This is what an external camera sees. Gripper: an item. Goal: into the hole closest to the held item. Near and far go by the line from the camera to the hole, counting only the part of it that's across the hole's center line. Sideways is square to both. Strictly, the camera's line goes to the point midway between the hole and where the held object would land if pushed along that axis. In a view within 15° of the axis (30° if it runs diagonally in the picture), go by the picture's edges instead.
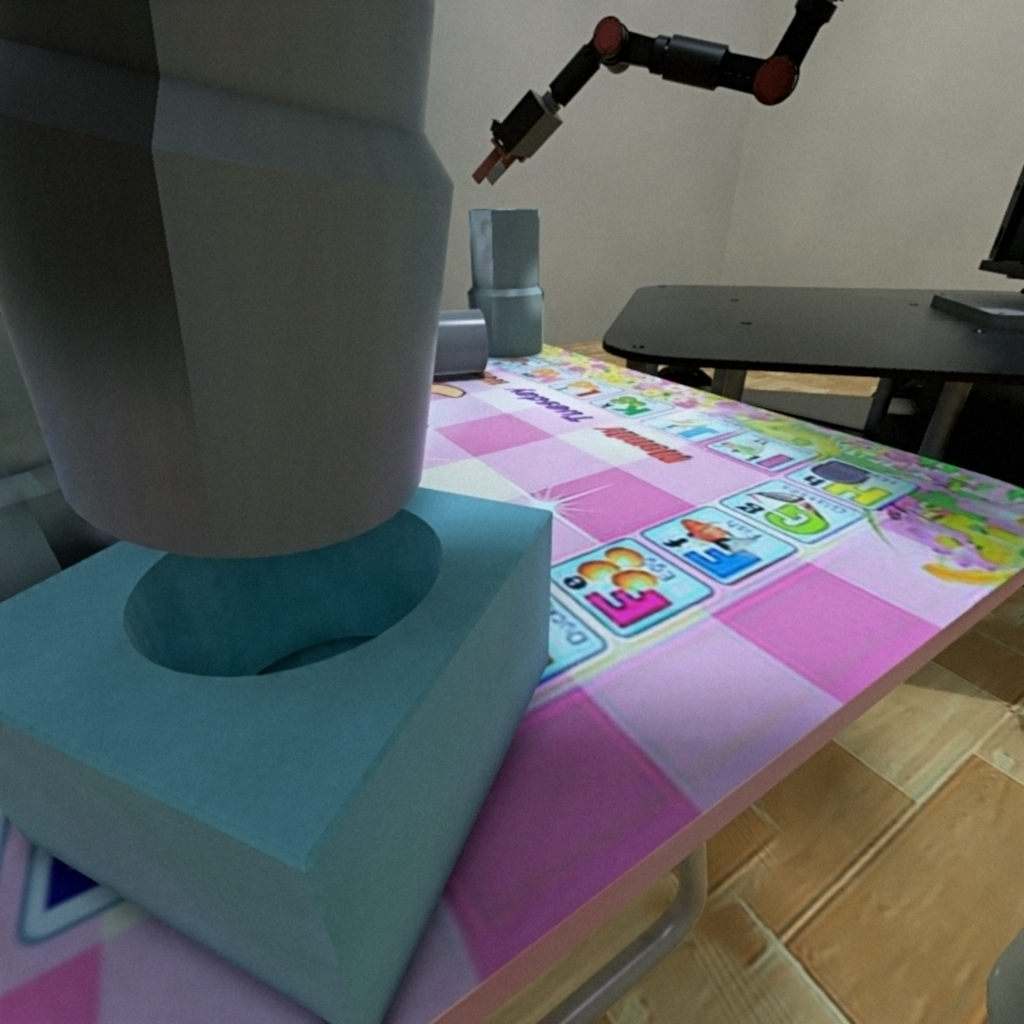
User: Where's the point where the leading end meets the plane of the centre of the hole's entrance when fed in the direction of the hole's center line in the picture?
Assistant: [294, 575]
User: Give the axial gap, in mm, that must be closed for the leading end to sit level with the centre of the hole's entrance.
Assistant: 20.6 mm
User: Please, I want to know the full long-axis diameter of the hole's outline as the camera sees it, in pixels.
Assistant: 327 px
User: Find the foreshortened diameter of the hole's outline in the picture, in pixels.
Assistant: 161 px
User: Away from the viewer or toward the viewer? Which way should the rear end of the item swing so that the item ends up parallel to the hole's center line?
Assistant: Away
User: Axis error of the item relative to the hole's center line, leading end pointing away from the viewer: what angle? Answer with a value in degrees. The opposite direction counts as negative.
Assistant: +10.3
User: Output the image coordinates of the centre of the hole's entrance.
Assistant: [295, 566]
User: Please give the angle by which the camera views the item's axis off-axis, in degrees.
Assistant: 59.7°
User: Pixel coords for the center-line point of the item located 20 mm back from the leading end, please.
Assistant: [250, 306]
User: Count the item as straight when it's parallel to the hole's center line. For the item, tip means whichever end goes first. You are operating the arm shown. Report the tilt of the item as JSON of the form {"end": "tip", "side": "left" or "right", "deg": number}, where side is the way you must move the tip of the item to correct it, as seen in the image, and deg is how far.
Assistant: {"end": "tip", "side": "right", "deg": 7.7}
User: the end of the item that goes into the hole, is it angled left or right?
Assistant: left
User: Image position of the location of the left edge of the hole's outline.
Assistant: [123, 610]
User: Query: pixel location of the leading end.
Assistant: [262, 453]
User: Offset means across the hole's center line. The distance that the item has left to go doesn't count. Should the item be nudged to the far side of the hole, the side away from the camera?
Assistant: Yes
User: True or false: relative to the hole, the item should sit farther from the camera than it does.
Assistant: True
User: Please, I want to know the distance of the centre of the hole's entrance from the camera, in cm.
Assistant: 9.3 cm
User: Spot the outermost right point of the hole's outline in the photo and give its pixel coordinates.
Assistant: [434, 530]
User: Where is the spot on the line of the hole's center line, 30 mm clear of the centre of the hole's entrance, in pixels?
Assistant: [248, 382]
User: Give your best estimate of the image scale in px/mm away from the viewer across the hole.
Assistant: 3.3
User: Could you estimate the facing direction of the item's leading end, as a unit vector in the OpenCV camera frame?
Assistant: [-0.19, 0.81, 0.56]
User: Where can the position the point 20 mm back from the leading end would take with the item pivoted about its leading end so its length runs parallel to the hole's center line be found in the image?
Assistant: [222, 299]
